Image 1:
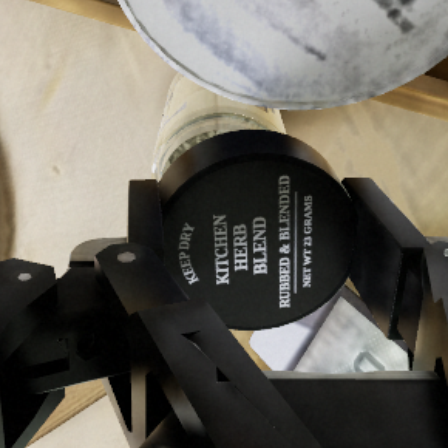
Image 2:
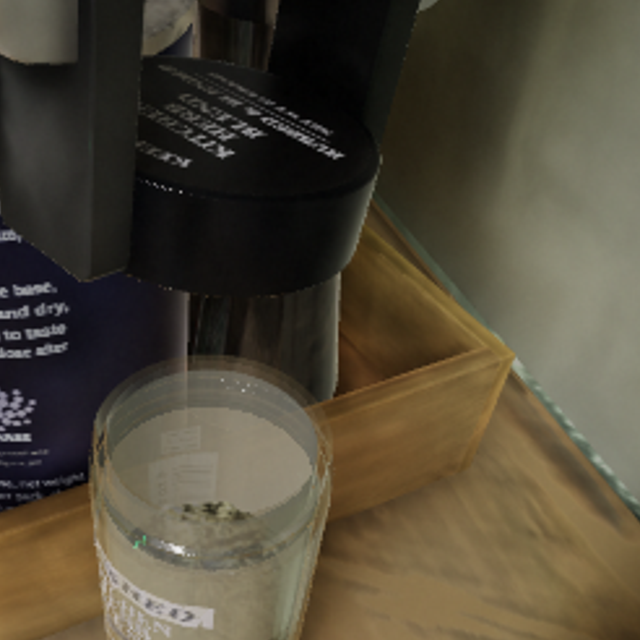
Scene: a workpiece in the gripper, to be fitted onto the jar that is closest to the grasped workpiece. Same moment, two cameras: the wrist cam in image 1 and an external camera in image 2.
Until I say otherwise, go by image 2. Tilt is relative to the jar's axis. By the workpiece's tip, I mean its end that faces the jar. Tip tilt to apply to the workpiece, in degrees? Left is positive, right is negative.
-8°
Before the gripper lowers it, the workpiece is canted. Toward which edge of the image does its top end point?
Right
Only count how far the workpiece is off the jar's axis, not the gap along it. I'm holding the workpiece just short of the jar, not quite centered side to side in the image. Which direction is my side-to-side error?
Leftward.
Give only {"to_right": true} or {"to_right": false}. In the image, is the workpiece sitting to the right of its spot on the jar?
{"to_right": false}
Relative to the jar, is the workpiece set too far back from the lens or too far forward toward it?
Too far back from the lens, 10 mm.
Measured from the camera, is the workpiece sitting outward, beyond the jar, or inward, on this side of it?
Outward
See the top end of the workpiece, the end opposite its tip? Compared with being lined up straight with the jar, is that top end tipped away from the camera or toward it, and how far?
Away from the camera, 3 degrees.
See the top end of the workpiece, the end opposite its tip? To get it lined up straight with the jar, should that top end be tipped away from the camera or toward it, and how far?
Toward the camera, 3 degrees.
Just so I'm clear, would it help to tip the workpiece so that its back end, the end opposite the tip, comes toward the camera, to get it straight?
Yes
